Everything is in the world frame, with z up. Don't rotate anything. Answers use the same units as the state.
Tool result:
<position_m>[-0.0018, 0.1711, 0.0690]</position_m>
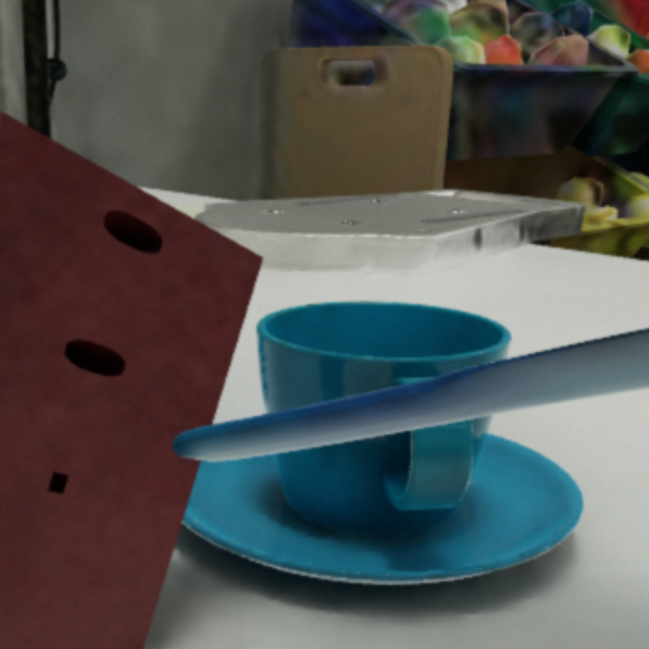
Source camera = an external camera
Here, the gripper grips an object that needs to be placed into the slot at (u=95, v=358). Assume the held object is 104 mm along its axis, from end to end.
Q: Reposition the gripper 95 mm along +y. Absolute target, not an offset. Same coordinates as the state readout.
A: [-0.0018, 0.2661, 0.0690]
